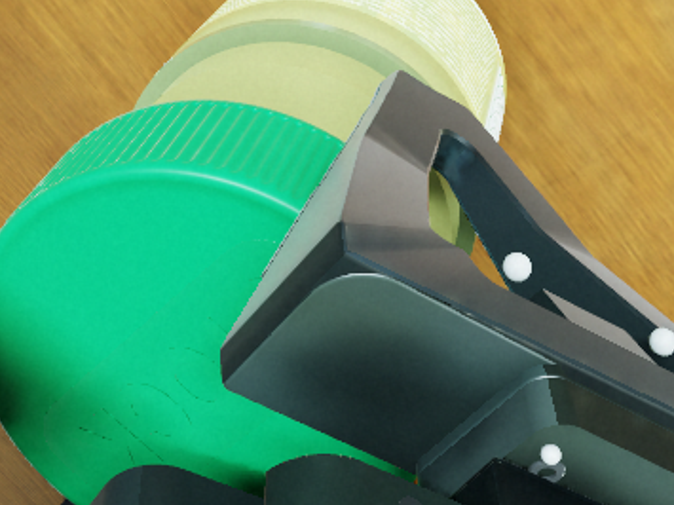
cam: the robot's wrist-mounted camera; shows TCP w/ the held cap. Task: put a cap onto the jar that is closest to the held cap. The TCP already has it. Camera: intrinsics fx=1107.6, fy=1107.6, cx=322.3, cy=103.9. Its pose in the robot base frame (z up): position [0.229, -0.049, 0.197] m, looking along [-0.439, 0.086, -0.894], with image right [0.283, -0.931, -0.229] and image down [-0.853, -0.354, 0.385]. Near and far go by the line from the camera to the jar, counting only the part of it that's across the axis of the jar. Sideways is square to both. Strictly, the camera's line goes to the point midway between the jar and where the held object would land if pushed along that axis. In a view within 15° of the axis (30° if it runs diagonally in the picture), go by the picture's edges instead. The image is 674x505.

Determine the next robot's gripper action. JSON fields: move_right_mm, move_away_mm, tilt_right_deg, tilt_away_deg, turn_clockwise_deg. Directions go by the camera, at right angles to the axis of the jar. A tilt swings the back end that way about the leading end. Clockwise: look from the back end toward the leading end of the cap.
{"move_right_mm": 0.3, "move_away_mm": -0.1, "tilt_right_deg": -1, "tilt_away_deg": -1, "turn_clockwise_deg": 0}

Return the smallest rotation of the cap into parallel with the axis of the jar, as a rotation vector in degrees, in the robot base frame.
[-1, 1, 0]

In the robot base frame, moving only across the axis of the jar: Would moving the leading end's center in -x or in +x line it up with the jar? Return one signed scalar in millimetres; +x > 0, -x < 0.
0.0

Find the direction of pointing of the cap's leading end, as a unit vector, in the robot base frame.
[0.01, 0.01, -1.00]

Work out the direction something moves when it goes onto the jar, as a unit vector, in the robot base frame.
[0.00, 0.00, -1.00]

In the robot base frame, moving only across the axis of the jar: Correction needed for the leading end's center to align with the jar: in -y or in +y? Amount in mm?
-y, 0.4 mm

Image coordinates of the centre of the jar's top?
(278, 225)

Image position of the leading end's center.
(234, 301)

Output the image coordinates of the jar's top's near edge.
(355, 86)

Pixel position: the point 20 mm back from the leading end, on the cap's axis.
(190, 384)

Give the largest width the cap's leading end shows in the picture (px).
445 px

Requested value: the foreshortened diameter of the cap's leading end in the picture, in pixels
357 px

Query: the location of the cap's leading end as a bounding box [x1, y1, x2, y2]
[28, 97, 456, 476]

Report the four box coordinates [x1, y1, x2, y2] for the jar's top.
[115, 61, 452, 372]

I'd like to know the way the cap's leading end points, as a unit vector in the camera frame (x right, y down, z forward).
[0.22, -0.40, 0.89]

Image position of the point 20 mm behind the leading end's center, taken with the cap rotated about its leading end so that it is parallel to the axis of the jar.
(189, 382)

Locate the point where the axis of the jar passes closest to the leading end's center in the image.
(236, 302)
